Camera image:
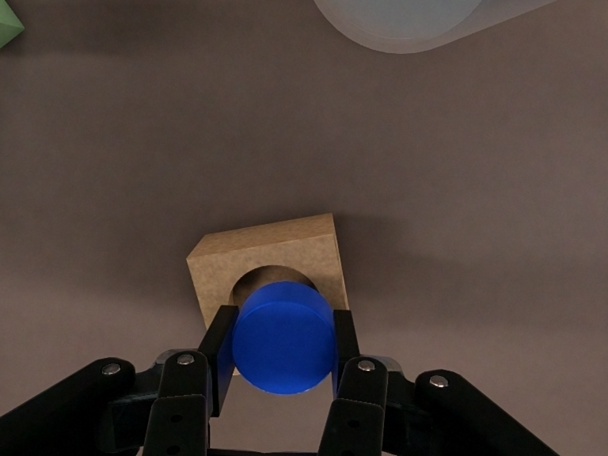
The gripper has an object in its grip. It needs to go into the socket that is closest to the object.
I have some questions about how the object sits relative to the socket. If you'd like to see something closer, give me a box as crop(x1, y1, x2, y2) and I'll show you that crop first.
crop(140, 210, 380, 450)
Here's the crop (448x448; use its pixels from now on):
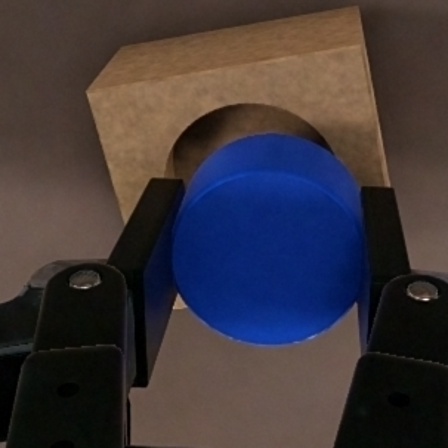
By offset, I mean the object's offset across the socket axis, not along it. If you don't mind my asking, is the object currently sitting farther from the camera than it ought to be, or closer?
farther
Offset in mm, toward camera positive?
-2.1 mm
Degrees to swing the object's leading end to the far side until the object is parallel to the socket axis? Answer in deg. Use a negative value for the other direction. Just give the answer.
-2
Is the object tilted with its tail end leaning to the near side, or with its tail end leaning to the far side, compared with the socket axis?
Near side
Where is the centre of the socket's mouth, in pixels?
(252, 185)
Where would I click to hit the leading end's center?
(273, 218)
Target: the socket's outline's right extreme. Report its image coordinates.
(340, 199)
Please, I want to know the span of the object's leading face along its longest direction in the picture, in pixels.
182
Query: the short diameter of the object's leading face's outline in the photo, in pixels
164
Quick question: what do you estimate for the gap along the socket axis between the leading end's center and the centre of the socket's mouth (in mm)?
8.6
